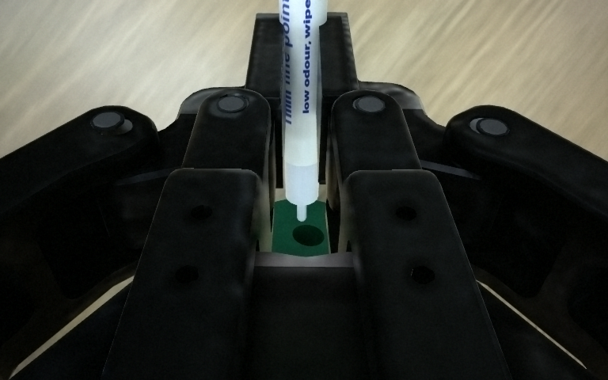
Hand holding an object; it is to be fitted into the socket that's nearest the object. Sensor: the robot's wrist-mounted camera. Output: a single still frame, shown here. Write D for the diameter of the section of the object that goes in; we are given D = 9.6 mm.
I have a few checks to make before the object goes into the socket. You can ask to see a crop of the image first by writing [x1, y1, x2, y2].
[190, 110, 370, 290]
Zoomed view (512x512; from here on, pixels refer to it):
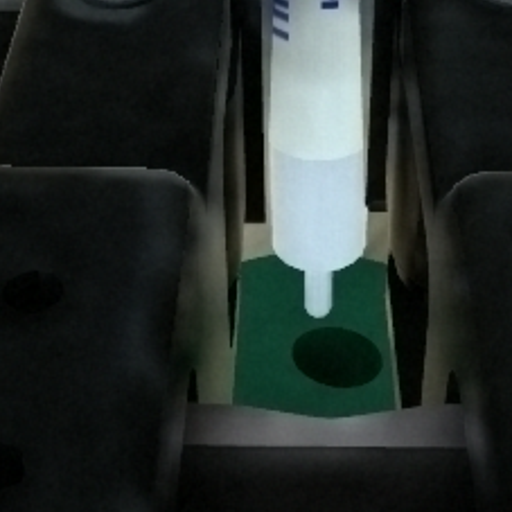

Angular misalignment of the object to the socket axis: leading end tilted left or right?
right

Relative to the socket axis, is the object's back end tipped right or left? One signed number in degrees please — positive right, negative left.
-7

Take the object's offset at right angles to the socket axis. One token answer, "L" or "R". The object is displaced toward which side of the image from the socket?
L

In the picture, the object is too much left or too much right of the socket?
Too much left

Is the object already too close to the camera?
Yes

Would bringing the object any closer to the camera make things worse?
Yes

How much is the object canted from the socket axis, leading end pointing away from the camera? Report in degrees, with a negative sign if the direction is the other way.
6

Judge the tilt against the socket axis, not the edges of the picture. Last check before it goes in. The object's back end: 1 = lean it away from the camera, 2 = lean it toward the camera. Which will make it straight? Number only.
1

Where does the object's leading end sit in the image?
(318, 314)

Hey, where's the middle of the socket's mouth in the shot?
(337, 356)

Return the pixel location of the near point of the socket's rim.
(332, 387)

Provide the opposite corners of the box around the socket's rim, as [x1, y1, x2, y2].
[291, 326, 382, 388]

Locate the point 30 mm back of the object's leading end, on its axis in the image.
(320, 83)

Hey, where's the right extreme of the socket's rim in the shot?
(382, 364)

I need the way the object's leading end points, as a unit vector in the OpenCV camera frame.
[-0.01, 0.76, 0.65]

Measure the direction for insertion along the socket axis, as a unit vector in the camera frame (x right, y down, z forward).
[-0.13, 0.81, 0.58]

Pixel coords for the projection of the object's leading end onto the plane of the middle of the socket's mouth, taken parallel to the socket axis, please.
(309, 363)

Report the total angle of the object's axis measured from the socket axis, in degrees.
9 deg
